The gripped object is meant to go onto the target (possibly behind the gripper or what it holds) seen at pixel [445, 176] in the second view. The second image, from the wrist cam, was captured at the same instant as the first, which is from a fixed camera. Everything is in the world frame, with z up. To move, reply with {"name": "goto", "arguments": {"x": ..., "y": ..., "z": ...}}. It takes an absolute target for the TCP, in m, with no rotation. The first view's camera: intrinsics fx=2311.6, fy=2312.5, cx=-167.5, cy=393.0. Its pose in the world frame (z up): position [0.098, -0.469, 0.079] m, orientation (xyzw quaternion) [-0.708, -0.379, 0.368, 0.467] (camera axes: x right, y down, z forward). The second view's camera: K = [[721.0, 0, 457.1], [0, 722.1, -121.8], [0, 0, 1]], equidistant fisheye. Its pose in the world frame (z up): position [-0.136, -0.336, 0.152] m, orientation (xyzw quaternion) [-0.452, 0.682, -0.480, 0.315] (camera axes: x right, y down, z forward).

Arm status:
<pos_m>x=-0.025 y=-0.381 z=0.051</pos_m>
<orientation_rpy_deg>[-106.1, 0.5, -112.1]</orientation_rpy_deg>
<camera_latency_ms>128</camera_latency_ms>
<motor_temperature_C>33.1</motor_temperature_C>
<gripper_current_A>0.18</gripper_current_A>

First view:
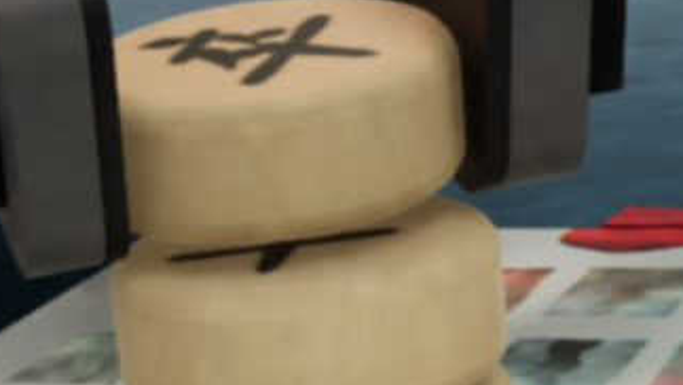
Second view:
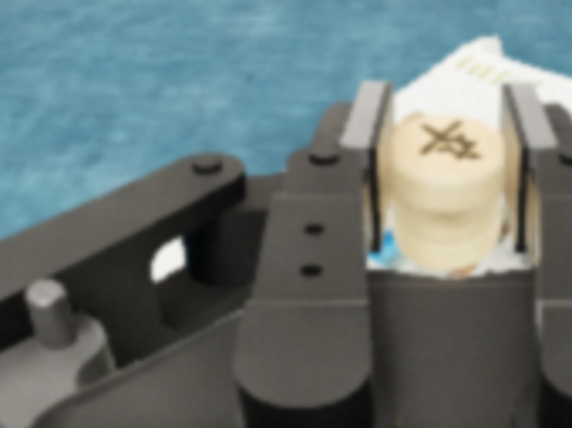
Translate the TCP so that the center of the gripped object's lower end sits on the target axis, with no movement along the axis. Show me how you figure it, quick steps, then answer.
Now at x=-0.025 y=-0.381 z=0.051
Move by x=0.004 y=-0.001 z=0.000
x: -0.025 + 0.004 = -0.021
y: -0.381 - 0.001 = -0.382
z: 0.051 + 0.000 = 0.051
Final answer: {"name": "goto", "arguments": {"x": -0.021, "y": -0.382, "z": 0.051}}

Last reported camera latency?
128 ms

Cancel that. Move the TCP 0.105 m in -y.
{"name": "goto", "arguments": {"x": -0.025, "y": -0.486, "z": 0.051}}
